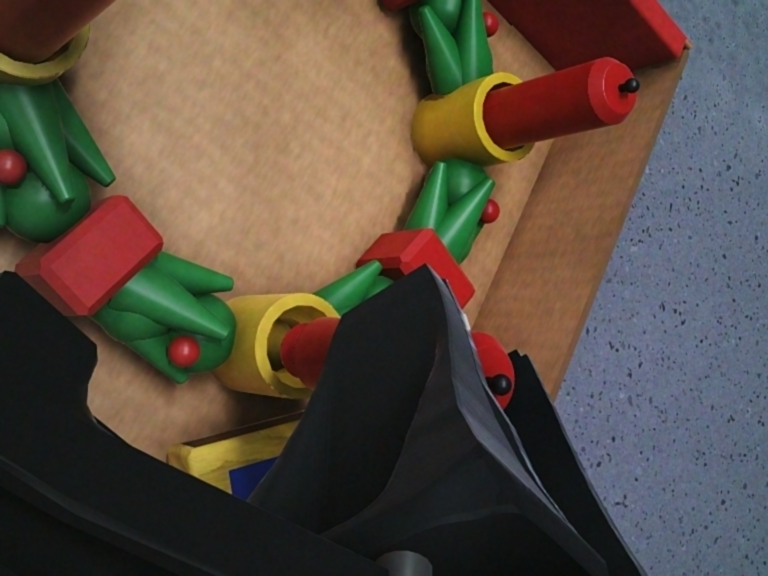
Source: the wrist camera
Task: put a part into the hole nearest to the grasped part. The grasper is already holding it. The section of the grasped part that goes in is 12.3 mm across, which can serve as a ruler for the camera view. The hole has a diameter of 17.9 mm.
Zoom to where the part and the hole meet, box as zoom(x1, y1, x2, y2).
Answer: zoom(210, 260, 380, 430)
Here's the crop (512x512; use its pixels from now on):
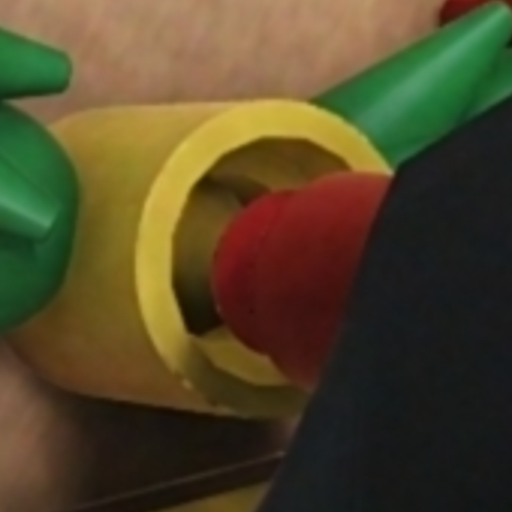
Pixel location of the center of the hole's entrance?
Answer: [281, 260]
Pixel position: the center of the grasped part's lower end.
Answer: [277, 272]
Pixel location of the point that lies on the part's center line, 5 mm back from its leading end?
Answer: [312, 278]
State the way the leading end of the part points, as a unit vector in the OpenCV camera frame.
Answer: [-0.57, -0.03, 0.82]
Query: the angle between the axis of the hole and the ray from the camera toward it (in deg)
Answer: 31
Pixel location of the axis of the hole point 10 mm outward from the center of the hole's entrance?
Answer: [352, 263]
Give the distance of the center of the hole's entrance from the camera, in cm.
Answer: 20.3 cm
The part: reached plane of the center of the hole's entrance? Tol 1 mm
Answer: no
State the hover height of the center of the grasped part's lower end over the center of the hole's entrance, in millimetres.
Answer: 4.3
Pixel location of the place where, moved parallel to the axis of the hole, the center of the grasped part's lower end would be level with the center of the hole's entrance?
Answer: [248, 270]
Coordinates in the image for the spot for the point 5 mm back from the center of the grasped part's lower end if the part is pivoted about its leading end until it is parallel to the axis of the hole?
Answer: [313, 274]
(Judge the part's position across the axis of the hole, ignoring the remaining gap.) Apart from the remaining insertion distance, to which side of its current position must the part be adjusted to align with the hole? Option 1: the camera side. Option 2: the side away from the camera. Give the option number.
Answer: 2
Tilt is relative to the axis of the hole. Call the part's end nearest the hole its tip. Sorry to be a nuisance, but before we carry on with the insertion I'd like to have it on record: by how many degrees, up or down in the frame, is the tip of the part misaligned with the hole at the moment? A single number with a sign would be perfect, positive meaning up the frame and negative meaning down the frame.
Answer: +3°
